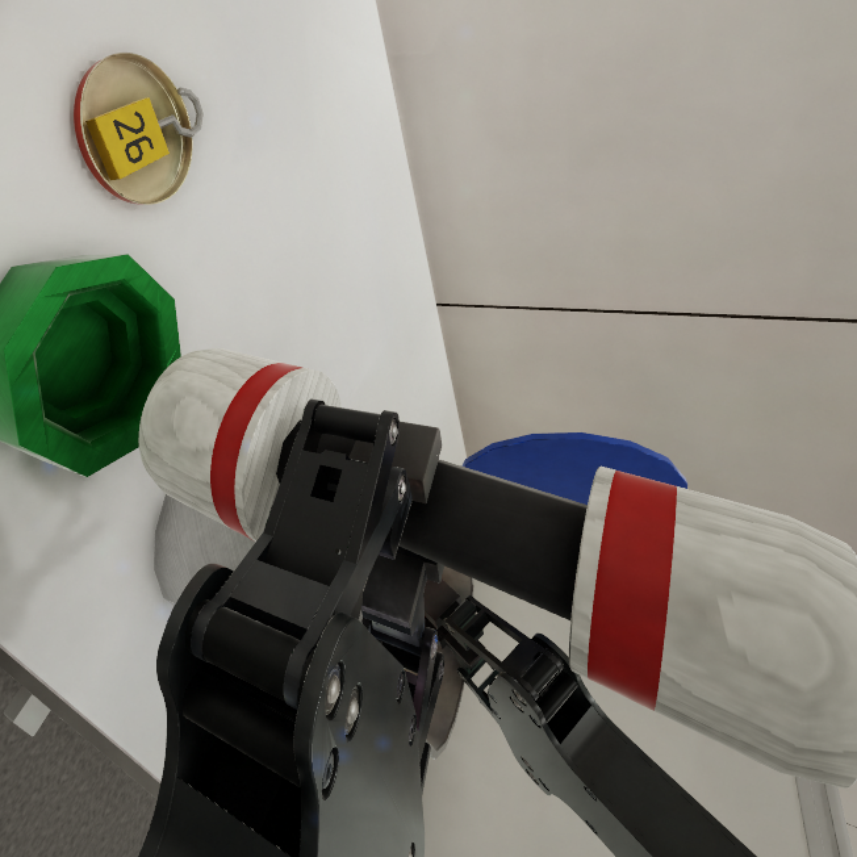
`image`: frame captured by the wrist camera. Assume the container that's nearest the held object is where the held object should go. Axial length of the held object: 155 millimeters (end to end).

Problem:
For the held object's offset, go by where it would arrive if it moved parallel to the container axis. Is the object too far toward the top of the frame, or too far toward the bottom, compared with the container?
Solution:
Too far toward the bottom
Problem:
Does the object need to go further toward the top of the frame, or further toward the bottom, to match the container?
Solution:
Further toward the top
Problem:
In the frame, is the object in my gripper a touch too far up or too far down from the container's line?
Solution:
down
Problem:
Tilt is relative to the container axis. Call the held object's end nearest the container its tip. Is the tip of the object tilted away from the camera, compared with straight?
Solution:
Yes
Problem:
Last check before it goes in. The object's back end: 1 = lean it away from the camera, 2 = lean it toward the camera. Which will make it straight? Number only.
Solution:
1
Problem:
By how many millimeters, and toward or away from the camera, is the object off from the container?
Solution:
18.0 mm away from the camera.
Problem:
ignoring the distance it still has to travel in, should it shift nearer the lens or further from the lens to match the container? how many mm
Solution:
nearer the lens, 18.0 mm
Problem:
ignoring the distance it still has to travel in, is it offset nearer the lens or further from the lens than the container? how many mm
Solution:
further from the lens, 18.0 mm
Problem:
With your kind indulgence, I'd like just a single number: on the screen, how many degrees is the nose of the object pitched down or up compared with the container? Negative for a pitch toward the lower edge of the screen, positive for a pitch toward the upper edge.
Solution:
+5°
